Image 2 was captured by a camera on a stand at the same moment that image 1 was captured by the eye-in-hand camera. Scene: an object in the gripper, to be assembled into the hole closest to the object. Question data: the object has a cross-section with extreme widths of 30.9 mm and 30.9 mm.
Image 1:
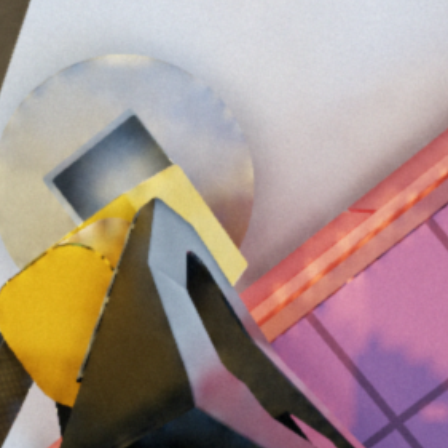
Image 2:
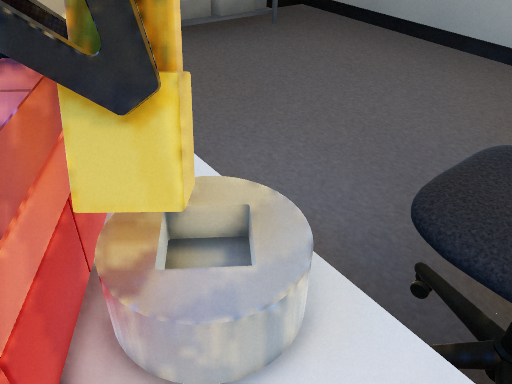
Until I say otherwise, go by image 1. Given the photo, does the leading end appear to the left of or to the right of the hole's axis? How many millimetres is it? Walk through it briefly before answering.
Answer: Leading end at (165, 246), hole at (120, 188)
Gap along the axis ≈ 17.3 mm
Pushed straight in, it lands at (166, 242)
Its miss has a component of 46.5 px to the right
Scale that way ≈ 3.62 px/mm
Offset = 46.5 / 3.62 = 12.8 mm
So: 12.8 mm right
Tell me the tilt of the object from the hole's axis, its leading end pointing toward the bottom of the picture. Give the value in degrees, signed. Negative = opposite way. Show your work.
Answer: Leading end at (165, 246)
50 mm back along its center line: (88, 313)
If it were straight, that would be at (157, 262)
The difference has a component of 53.2 px toward the bottom of the picture
At about 5.23 px/mm, that's 53.2 / 5.23 = 10.2 mm
Its rear end leans asin(10.2 / 50) = 12° that way, so its leading end points toward the top of the picture
So: -12
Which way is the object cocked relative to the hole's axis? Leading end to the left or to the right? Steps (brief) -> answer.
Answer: Leading end at (165, 246)
50 mm back along its center line: (88, 313)
If it were straight, that would be at (157, 262)
The difference has a component of 70.6 px to the left
At about 5.22 px/mm, that's 70.6 / 5.22 = 13.5 mm
Its rear end leans asin(13.5 / 50) = 16° that way, so its leading end points to the right
So: right
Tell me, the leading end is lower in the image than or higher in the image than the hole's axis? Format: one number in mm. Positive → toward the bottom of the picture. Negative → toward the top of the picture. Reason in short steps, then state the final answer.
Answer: Leading end at (165, 246), hole at (120, 188)
Gap along the axis ≈ 17.3 mm
Pushed straight in, it lands at (166, 242)
Its miss has a component of 54.1 px toward the bottom of the picture
Scale that way ≈ 3.64 px/mm
Offset = 54.1 / 3.64 = 14.9 mm
So: 14.9
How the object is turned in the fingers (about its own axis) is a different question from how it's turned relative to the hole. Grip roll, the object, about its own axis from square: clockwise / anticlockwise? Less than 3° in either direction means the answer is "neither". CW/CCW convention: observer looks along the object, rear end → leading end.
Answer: neither
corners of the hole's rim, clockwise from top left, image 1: (40, 178), (130, 106), (201, 198), (110, 269)
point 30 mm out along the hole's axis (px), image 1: (109, 186)
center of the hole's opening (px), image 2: (206, 233)
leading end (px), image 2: (141, 196)
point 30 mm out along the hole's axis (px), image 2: (202, 158)
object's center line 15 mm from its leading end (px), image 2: (137, 149)
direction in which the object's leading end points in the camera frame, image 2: [0.00, 0.96, 0.28]
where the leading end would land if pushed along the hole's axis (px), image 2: (148, 237)
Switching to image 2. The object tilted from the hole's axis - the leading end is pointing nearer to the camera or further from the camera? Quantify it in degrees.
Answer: 20° nearer
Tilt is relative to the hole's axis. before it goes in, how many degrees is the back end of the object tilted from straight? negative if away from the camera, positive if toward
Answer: -20°
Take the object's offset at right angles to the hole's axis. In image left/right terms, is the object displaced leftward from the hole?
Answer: Yes
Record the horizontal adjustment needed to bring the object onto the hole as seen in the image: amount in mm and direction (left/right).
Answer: 19.5 mm right
